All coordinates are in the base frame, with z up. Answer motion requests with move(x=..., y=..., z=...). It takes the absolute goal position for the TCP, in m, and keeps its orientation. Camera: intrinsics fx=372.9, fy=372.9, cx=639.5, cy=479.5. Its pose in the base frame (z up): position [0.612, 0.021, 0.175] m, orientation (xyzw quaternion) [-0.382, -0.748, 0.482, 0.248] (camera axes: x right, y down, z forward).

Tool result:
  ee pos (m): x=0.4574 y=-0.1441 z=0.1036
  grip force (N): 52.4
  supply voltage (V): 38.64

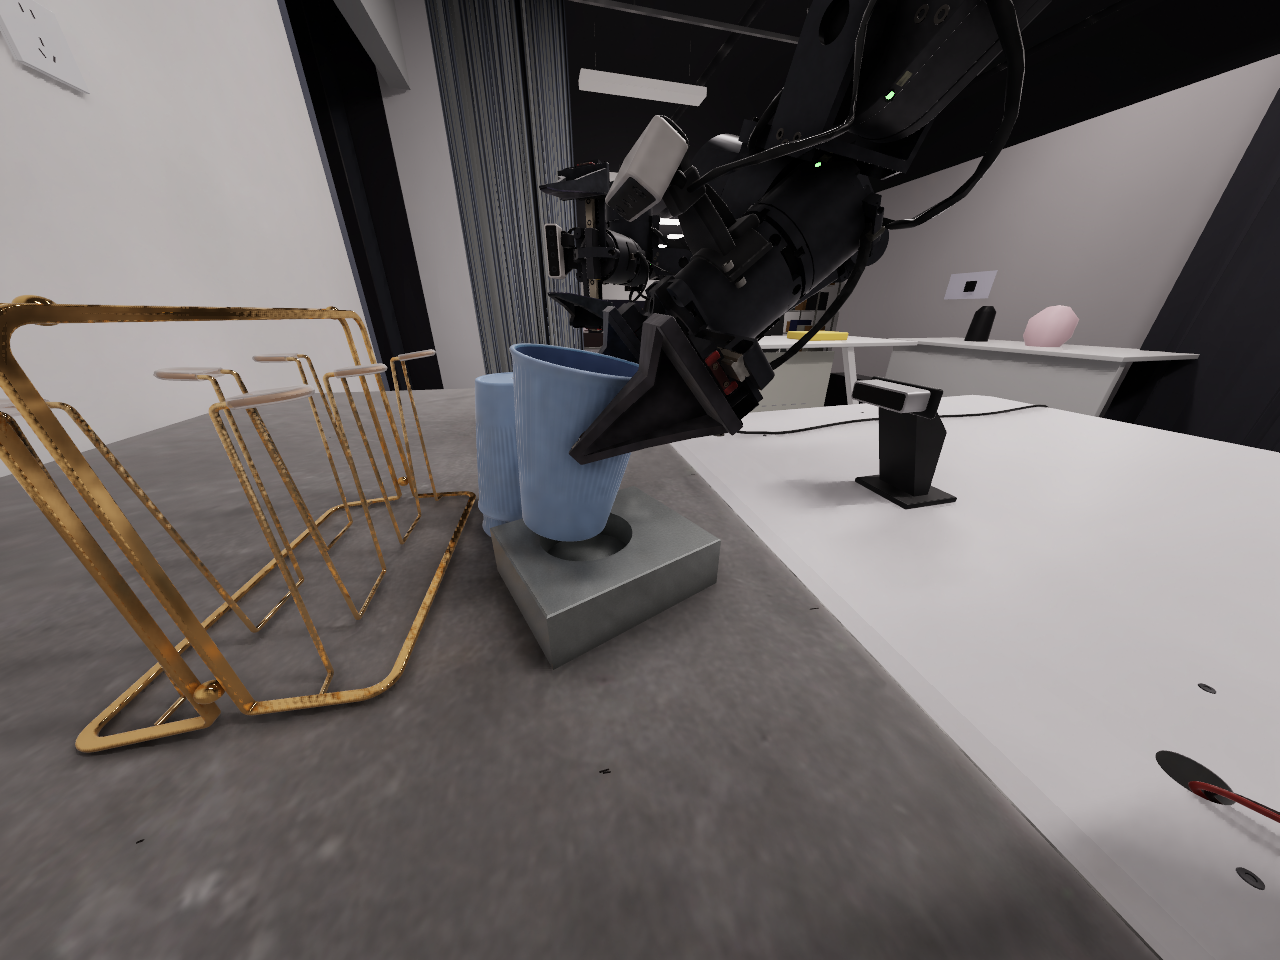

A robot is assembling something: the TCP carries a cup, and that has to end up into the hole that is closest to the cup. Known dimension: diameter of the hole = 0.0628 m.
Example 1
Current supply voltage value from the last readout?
38.64 V
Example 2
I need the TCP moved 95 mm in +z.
move(x=0.4574, y=-0.1441, z=0.1986)
